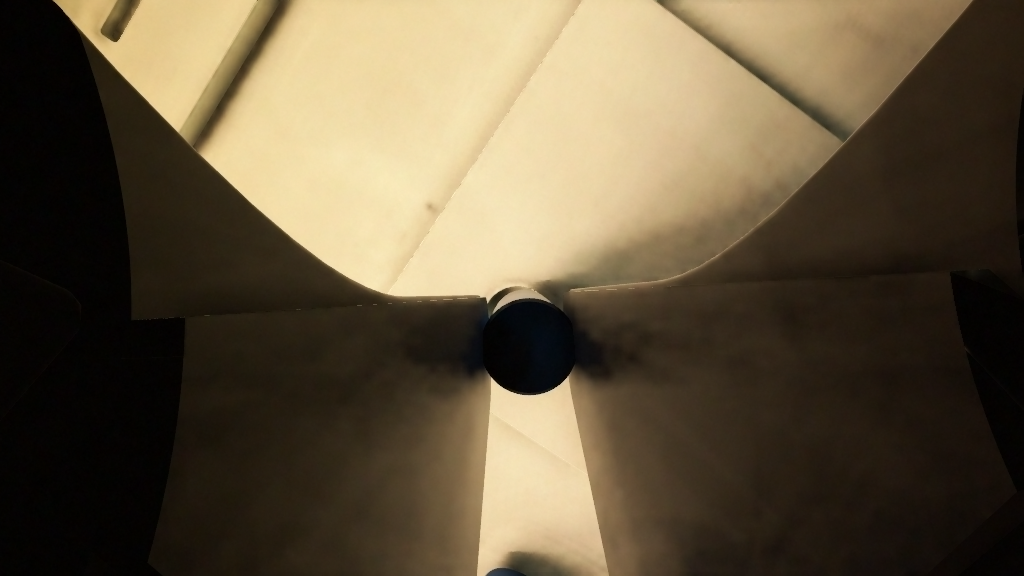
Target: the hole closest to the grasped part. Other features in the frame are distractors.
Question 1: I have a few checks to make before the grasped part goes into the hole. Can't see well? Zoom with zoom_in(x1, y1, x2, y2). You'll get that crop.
zoom_in(410, 260, 590, 440)
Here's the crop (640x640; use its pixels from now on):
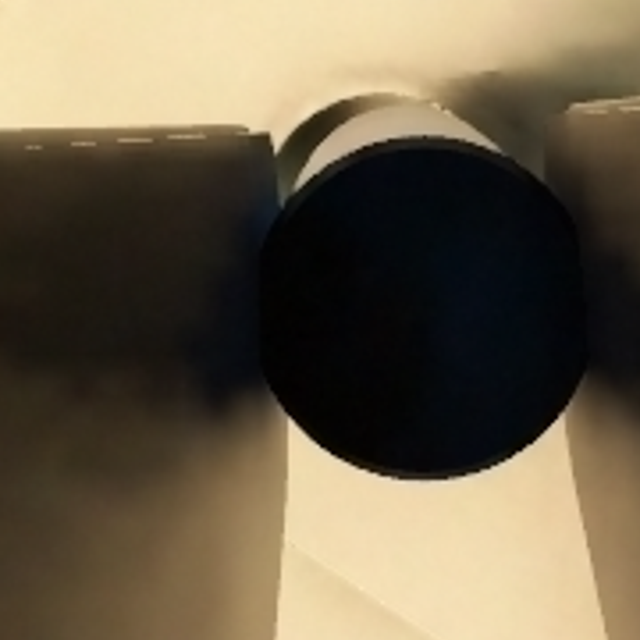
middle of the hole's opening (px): [382, 214]
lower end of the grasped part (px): [405, 216]
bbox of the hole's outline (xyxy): [261, 94, 503, 332]
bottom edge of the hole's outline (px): [382, 333]
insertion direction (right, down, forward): [-0.01, -0.12, 0.99]
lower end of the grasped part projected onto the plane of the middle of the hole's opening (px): [403, 209]
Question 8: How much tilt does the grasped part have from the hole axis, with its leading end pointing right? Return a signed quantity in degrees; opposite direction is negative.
1
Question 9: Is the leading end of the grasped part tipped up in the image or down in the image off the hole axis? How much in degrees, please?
down, 6 deg
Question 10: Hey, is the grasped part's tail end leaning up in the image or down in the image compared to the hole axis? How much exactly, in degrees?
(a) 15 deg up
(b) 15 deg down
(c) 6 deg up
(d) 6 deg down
c
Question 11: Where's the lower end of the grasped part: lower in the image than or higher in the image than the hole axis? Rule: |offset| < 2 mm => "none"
none
